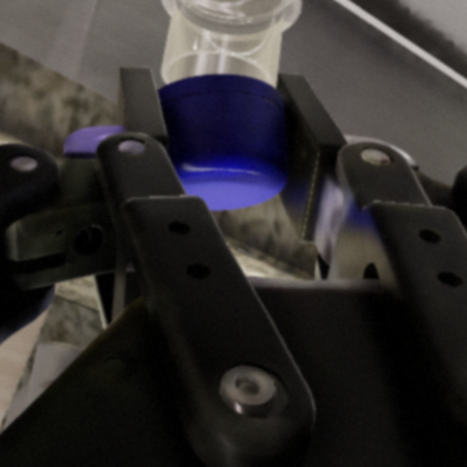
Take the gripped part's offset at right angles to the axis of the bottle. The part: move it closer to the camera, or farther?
Closer
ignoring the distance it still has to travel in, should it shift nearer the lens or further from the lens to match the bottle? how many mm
nearer the lens, 3.4 mm
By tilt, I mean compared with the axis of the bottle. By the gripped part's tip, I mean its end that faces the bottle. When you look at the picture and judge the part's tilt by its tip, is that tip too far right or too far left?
The tip is too far left.
